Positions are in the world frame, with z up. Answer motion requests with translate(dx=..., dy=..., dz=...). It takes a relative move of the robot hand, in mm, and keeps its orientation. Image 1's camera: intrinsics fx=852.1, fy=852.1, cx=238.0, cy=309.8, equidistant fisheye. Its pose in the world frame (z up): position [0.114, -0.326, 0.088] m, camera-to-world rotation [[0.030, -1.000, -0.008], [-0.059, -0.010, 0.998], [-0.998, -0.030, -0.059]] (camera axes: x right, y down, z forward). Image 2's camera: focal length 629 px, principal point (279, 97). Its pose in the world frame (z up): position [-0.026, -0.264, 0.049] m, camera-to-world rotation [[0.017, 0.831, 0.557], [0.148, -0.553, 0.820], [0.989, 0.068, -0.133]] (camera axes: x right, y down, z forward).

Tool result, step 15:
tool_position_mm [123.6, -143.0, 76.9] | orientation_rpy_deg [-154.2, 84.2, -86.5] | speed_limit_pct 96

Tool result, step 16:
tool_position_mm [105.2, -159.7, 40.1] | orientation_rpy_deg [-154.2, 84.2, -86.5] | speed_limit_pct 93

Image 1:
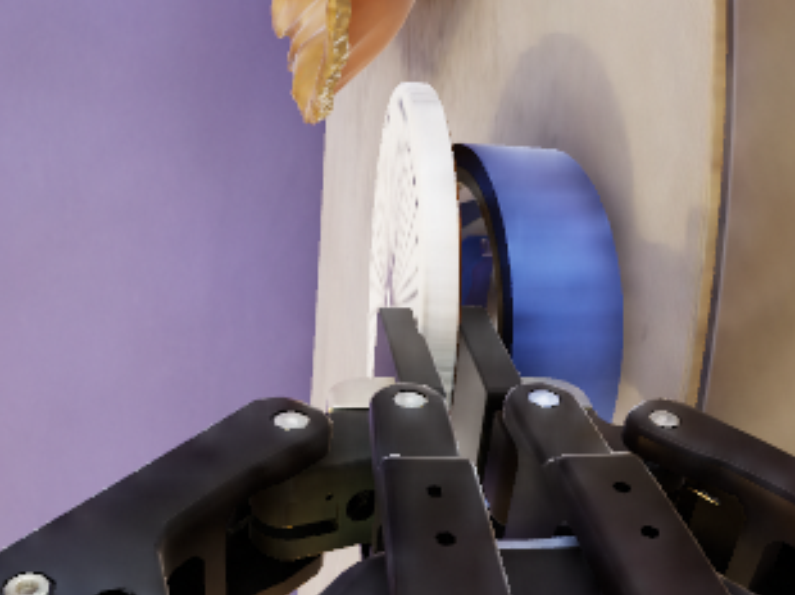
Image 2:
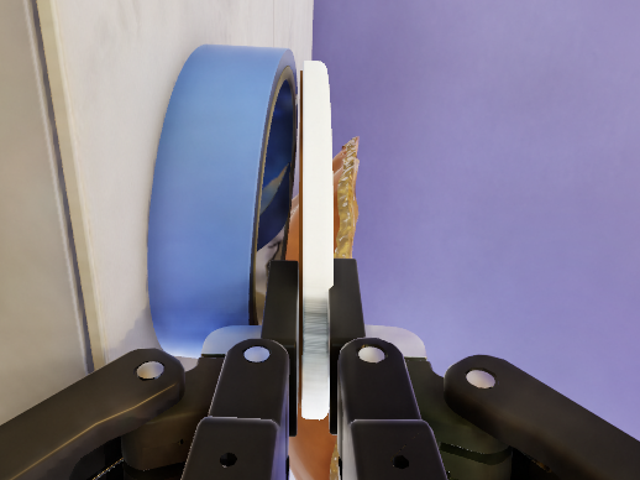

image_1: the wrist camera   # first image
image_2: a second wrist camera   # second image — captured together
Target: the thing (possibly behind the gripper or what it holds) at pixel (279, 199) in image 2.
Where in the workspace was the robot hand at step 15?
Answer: [123.6, -143.0, 76.9]
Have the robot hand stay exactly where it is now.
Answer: translate(dx=0.0, dy=0.0, dz=0.0)
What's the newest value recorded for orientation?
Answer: [-154.2, 84.2, -86.5]
